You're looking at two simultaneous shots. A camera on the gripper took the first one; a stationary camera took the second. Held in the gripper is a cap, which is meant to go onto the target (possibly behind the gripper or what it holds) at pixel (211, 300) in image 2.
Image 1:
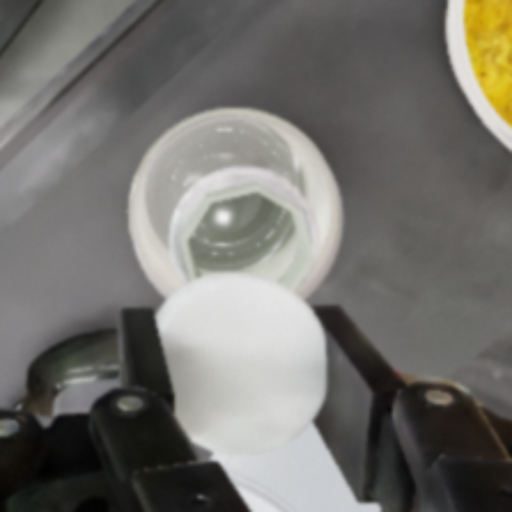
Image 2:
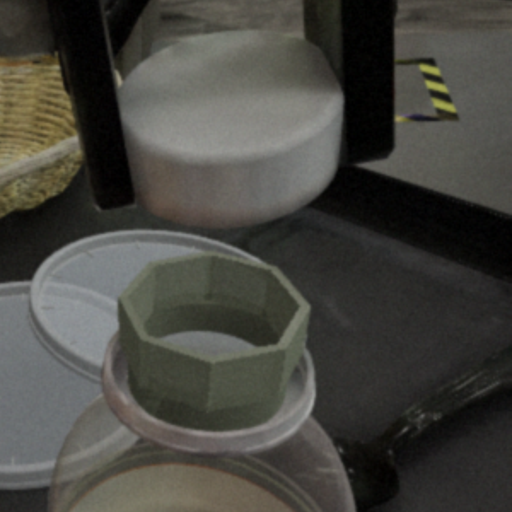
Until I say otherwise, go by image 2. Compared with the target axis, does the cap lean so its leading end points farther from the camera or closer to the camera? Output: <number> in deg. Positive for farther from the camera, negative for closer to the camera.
12.5
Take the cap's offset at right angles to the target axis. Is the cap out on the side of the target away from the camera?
Yes
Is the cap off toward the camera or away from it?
away
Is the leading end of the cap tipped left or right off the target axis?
right
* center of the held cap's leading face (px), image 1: [229, 357]
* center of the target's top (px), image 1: [246, 251]
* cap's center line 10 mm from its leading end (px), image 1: [238, 361]
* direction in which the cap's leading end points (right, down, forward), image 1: [-0.01, 0.04, 1.00]
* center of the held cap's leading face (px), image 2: [225, 157]
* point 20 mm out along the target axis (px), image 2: [219, 191]
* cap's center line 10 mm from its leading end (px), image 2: [224, 108]
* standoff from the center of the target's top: 15.2 mm
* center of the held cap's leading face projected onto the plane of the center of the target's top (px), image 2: [219, 233]
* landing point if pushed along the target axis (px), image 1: [225, 337]
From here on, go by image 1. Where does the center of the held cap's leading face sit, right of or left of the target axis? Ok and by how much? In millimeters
left, 4.0 mm
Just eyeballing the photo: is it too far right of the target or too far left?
It's too far left.
